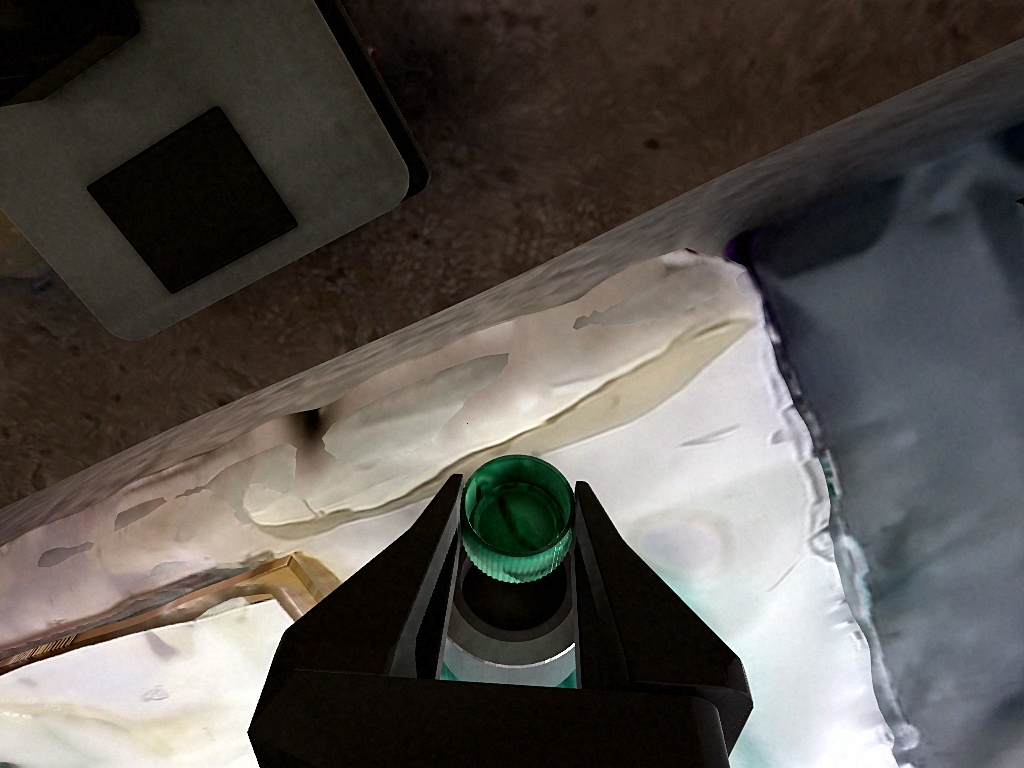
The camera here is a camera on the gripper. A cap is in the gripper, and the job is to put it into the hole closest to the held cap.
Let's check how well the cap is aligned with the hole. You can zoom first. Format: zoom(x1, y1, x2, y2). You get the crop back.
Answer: zoom(370, 460, 600, 690)
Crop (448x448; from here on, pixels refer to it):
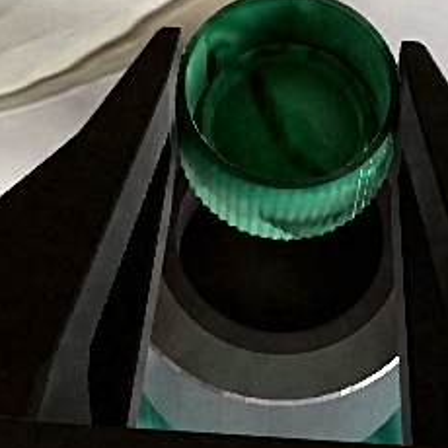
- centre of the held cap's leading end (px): [285, 138]
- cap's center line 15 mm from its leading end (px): [288, 90]
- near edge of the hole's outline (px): [273, 332]
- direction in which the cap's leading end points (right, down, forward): [-0.02, 0.62, 0.78]
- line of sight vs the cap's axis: 25.7 degrees
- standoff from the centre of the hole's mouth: 22.9 mm
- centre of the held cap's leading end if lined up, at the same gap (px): [285, 156]
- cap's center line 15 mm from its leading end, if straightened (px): [288, 82]
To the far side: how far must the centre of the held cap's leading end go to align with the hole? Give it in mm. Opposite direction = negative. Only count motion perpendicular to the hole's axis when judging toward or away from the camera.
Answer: -2.9
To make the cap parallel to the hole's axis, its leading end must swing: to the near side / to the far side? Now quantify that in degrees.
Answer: near side, 5.0 degrees
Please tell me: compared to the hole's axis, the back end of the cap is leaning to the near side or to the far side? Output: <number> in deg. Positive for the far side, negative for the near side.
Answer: -5.0
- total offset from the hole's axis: 2.9 mm
